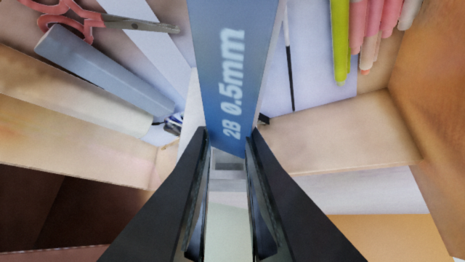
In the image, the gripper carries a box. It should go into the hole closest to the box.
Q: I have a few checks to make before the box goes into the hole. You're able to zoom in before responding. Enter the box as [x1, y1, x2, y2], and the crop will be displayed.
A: [120, 0, 360, 240]
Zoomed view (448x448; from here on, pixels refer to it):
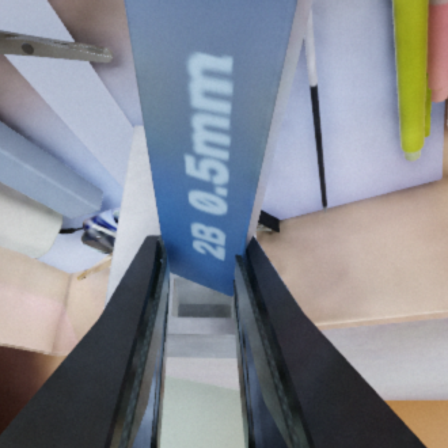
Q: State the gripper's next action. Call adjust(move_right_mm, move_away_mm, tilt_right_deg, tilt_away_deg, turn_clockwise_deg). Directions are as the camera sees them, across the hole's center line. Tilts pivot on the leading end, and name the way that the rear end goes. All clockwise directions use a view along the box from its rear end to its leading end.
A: adjust(0.1, -5.2, 0, -6, -22)
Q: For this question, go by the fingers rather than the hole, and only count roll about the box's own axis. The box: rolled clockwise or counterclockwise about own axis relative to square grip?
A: clockwise
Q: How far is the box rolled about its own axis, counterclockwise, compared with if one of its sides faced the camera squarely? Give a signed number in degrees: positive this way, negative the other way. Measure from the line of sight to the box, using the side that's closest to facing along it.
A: -21
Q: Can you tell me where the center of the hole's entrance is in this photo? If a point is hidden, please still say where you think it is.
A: (206, 297)
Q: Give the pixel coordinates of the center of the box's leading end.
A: (207, 267)
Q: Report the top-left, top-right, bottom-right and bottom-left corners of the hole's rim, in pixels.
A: (173, 277), (238, 278), (239, 318), (171, 317)
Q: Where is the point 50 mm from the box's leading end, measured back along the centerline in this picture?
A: (213, 141)
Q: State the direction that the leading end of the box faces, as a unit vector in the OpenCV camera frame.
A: [-0.03, 0.55, 0.83]
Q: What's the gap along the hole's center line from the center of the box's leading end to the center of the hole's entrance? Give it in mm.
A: 14.6 mm
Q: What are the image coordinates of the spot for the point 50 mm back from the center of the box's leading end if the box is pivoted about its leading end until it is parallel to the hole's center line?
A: (213, 161)
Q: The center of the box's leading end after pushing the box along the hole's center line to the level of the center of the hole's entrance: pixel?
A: (206, 283)
